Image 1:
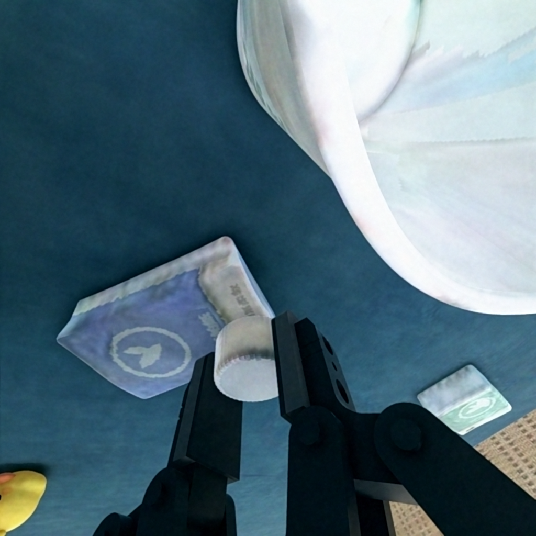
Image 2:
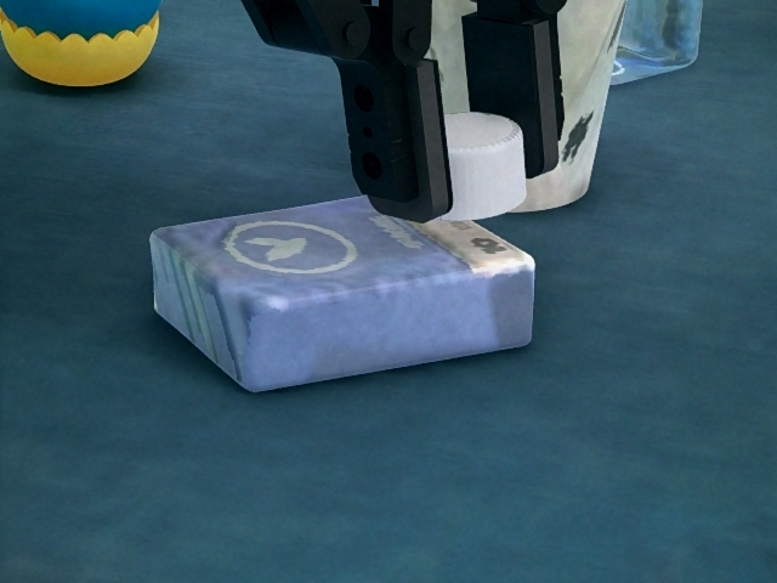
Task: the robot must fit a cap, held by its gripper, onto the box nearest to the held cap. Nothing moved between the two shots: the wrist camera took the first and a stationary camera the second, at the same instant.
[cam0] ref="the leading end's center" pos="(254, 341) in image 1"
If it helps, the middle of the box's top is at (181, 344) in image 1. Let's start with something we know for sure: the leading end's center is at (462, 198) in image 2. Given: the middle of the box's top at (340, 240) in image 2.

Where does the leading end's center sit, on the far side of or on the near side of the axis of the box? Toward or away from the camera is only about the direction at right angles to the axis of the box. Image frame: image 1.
near side

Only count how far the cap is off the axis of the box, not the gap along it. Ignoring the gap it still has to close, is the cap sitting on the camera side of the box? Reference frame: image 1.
Yes

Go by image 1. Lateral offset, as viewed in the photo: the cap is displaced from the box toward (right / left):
Right

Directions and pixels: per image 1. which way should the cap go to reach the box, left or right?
left
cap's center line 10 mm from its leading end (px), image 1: (255, 363)
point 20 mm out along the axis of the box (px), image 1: (177, 389)
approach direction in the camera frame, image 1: [-0.19, -0.57, 0.80]
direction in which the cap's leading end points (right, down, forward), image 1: [-0.09, -0.57, 0.81]
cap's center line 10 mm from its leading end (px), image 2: (460, 158)
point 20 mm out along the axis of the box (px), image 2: (343, 159)
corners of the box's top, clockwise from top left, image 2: (145, 226), (421, 184), (536, 255), (248, 304)
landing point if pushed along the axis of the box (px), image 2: (460, 231)
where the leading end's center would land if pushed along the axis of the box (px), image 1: (251, 326)
